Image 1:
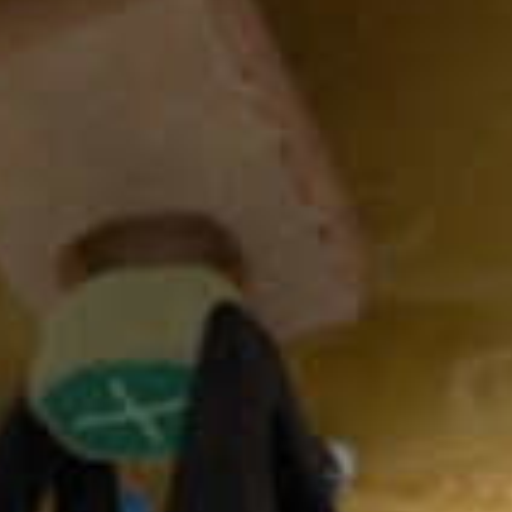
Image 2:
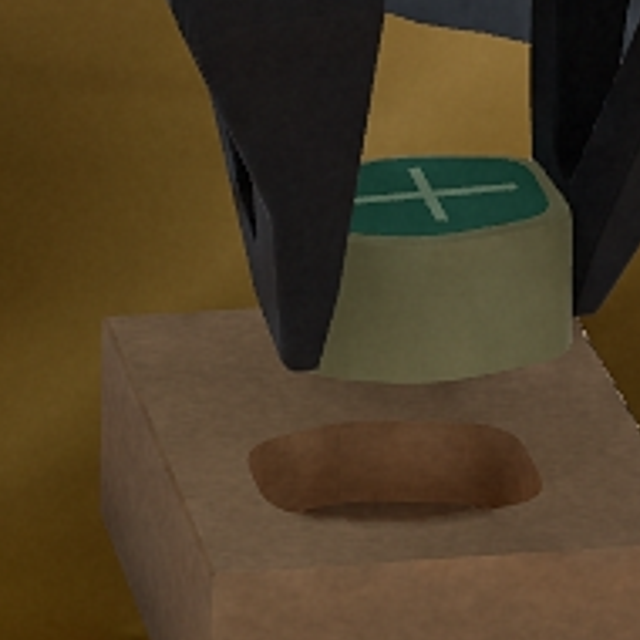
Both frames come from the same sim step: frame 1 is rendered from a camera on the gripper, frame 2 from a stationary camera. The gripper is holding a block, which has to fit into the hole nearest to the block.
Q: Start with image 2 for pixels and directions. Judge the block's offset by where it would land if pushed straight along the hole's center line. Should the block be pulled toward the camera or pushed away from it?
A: pulled

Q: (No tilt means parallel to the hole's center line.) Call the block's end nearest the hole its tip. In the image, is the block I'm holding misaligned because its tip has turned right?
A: Yes

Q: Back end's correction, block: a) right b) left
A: a

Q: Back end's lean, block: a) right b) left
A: b

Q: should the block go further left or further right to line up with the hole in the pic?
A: further left
